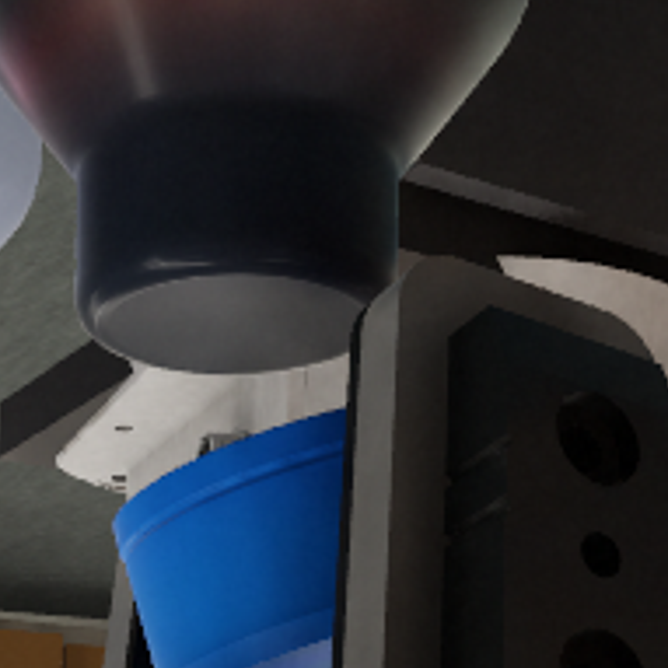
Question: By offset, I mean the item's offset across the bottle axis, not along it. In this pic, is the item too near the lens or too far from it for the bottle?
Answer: Too near

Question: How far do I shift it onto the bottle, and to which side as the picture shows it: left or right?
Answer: 7.3 mm to the left

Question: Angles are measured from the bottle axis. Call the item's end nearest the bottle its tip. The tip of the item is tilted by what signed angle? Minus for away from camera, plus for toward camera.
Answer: +2.9°

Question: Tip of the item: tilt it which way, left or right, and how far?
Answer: 13.5° to the right

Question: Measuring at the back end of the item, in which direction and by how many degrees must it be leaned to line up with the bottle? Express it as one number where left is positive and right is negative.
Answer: +13.5°
